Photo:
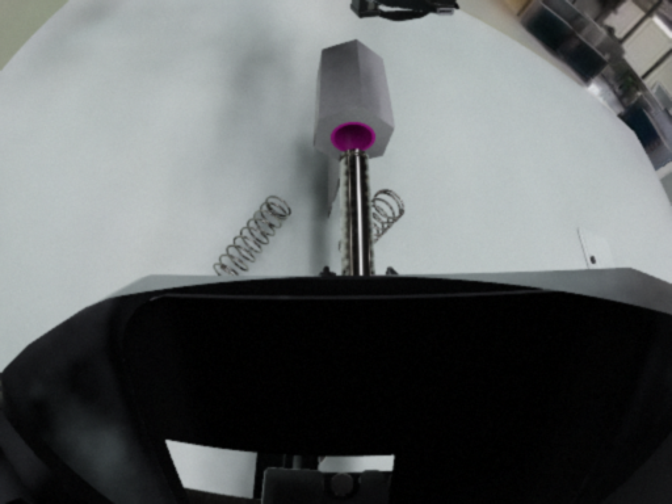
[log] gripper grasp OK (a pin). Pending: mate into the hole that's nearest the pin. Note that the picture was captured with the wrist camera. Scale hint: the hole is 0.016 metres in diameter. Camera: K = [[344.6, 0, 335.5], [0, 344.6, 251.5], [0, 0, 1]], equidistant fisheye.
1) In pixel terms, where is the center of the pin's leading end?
[353, 156]

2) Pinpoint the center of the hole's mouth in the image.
[353, 138]

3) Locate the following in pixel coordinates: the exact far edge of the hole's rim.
[353, 150]

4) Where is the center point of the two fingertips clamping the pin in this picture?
[357, 273]

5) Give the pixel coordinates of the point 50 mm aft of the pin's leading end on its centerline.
[358, 272]

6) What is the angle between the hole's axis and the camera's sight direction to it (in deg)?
46°

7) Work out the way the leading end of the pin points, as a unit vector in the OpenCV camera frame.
[-0.01, -0.93, 0.36]

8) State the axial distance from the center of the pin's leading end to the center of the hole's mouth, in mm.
7 mm

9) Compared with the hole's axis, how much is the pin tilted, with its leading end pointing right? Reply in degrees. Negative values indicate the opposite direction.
0

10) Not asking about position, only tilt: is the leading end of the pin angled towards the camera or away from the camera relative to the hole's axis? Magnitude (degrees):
Towards, 4°

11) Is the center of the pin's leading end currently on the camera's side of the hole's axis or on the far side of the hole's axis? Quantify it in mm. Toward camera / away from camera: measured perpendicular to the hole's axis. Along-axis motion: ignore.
Far side, 4 mm

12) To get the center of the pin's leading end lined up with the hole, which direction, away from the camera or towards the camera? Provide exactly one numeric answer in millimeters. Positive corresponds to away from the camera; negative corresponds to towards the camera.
-4
